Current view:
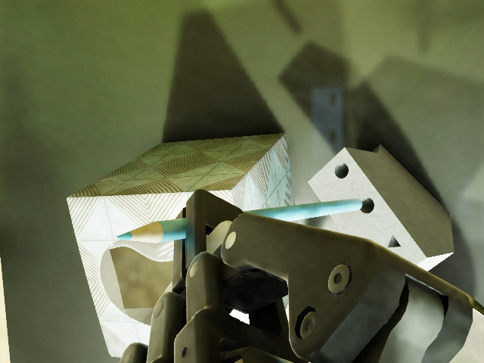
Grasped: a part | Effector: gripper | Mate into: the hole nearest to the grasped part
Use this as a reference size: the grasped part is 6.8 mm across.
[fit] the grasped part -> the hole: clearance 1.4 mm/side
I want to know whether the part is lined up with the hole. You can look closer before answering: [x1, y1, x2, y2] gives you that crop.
[300, 170, 400, 270]
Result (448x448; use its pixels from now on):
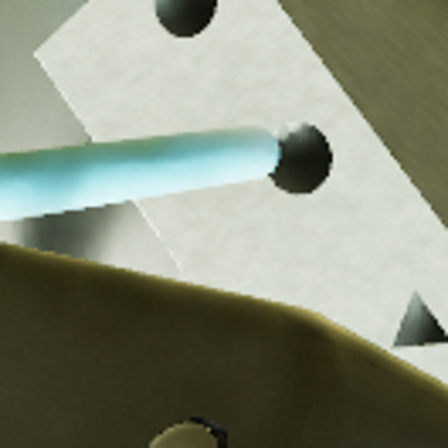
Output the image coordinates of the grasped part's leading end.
[256, 151]
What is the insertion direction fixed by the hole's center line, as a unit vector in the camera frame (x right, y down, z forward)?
[0.64, 0.04, 0.77]
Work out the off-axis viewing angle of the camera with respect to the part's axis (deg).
23
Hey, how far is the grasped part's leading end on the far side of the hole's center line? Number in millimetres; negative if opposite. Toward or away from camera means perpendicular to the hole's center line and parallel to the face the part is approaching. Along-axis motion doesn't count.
-2
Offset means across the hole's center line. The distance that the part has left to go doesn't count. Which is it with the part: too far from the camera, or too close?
Too close to the camera, 2 mm.
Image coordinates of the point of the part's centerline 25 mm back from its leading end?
[170, 163]
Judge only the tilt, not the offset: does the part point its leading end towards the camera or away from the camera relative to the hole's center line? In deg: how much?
4 degrees away
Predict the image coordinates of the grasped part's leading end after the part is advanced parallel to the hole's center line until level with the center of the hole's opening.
[312, 152]
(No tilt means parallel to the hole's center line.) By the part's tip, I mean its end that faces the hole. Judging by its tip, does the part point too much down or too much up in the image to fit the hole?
up
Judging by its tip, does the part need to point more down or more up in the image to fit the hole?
down
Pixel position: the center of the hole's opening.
[298, 158]
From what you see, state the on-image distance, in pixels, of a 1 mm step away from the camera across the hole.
7.1
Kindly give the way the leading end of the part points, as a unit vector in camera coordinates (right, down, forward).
[0.58, -0.02, 0.81]
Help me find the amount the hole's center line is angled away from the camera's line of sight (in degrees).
26
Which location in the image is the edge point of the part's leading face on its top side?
[256, 124]
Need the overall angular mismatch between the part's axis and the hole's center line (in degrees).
5
